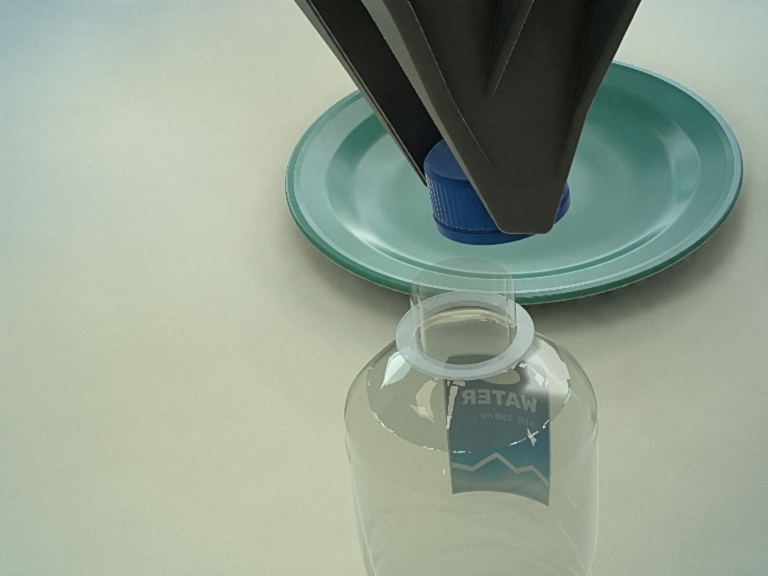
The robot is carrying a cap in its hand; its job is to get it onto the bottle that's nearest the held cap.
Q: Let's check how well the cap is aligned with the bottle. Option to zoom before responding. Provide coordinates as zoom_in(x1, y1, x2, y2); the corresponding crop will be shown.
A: zoom_in(340, 70, 700, 430)
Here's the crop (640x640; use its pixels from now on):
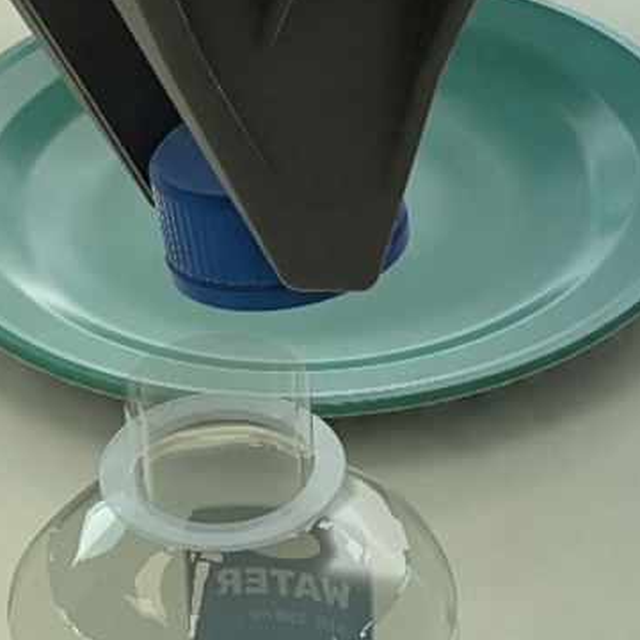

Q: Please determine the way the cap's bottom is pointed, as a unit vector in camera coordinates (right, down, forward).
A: [0.21, 0.85, 0.49]

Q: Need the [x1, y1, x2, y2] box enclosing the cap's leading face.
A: [168, 191, 411, 313]

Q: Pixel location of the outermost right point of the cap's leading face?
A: (410, 229)

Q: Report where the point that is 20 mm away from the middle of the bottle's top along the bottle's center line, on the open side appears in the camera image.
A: (208, 259)

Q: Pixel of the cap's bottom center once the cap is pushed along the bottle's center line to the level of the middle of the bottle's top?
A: (294, 379)

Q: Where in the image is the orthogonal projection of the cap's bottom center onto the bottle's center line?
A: (208, 259)

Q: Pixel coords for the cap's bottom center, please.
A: (289, 250)

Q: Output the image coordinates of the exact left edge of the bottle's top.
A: (122, 393)

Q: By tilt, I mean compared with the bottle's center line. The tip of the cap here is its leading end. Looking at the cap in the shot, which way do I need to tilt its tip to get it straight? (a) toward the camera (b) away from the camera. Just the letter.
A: b

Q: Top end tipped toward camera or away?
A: away

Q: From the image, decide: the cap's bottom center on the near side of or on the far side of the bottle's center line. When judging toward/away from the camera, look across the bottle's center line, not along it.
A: far side

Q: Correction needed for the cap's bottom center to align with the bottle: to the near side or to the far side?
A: near side

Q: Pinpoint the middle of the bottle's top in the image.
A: (217, 388)

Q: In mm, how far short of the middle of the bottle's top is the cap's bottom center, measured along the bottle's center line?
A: 19.9 mm

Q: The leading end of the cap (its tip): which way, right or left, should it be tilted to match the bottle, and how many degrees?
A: Left, 7°

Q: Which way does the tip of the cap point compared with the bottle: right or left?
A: Right
